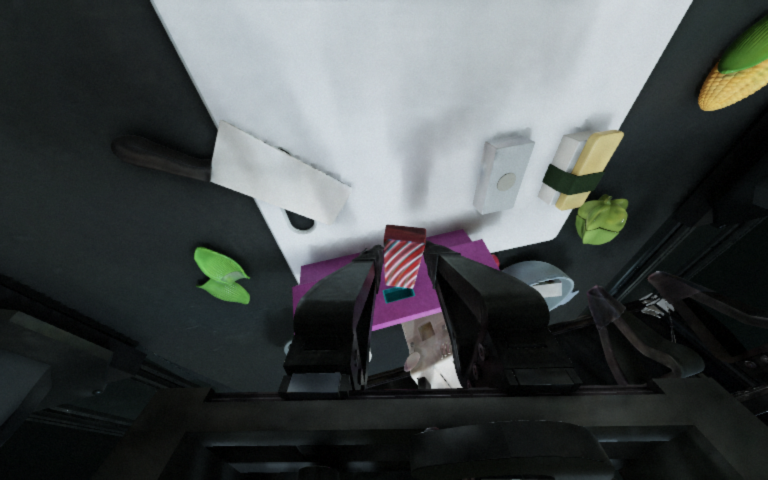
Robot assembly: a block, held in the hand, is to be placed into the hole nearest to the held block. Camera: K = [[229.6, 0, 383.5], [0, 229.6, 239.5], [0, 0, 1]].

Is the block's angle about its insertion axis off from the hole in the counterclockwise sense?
No.
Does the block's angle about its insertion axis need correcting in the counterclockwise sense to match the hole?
Yes.
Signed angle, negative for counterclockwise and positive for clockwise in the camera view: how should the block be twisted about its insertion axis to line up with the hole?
-22°
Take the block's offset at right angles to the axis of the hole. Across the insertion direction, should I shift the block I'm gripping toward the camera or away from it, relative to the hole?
I should shift it toward the camera.
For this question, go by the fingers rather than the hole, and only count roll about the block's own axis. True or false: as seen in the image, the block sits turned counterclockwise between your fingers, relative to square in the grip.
False
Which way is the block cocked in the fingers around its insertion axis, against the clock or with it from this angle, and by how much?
With the clock, 9°
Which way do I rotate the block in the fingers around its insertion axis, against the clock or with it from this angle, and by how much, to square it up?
Against the clock, 9°
